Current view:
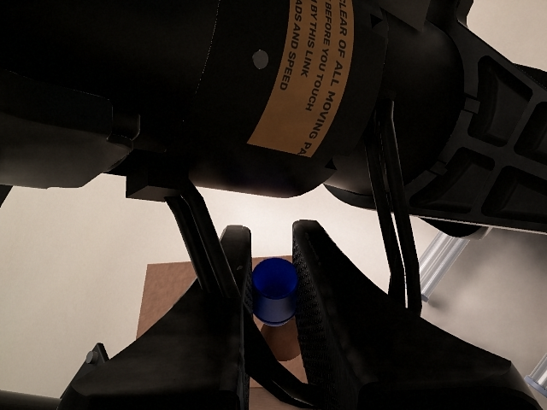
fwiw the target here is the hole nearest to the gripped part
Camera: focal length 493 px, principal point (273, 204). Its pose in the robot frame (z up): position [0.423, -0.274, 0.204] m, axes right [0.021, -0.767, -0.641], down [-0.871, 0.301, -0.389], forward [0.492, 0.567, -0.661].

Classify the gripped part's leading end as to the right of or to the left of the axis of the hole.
Right
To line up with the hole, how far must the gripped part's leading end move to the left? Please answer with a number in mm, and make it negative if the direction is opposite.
6.2
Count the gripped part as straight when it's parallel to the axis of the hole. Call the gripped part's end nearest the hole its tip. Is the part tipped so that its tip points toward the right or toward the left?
Its tip points toward the left.
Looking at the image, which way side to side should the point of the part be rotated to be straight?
Right
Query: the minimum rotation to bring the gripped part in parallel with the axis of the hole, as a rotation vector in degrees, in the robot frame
[-12, -8, -5]
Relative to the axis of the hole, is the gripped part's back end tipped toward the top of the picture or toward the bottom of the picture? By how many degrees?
Up, 9.3°
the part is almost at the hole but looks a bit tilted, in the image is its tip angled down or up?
its tip is angled down.
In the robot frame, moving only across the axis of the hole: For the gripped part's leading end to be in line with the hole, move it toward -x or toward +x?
+x
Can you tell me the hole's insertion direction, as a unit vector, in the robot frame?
[0.00, 0.48, -0.88]
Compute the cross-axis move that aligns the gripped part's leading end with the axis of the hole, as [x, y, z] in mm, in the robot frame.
[5.7, 5.5, 3.0]
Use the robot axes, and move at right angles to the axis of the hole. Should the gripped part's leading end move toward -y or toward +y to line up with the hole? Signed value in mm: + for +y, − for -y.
5.5
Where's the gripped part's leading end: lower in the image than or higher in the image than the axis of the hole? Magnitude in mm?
Lower, 5.8 mm
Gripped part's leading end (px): (274, 309)
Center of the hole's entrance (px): (283, 336)
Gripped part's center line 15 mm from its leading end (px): (275, 280)
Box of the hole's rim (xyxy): [259, 312, 307, 361]
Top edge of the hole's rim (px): (283, 312)
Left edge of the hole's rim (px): (259, 337)
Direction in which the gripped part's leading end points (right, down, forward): [-0.01, 0.63, 0.78]
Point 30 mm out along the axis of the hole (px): (266, 310)
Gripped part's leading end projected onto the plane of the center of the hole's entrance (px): (301, 351)
